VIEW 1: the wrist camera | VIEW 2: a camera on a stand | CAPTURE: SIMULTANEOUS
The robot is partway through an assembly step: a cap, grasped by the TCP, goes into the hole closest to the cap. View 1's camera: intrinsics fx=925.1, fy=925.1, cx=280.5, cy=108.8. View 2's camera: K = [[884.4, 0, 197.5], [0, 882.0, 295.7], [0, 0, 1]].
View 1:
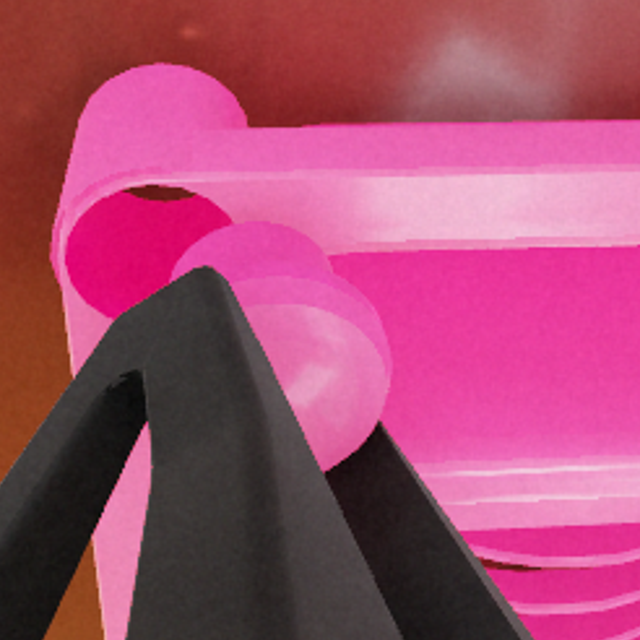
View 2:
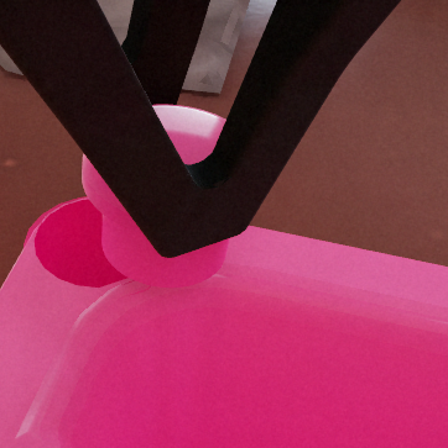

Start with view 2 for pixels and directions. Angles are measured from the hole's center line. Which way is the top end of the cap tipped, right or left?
It's tipped right.
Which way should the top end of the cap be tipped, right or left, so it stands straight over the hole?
It should be tipped left.
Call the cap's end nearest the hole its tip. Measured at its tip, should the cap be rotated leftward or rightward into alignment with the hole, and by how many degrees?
Rightward, 3.8°
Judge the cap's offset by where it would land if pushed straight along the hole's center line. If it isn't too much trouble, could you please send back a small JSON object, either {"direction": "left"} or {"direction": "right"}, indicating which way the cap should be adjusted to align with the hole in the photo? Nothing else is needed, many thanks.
{"direction": "left"}
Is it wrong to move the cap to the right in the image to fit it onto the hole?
Yes
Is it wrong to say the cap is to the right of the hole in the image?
No
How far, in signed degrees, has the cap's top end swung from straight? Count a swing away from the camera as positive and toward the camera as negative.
+2.0°
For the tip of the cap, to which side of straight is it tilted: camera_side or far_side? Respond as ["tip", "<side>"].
["tip", "camera_side"]
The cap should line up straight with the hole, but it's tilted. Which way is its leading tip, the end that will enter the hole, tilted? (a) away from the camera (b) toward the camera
b
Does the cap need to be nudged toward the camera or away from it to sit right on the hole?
Away from it
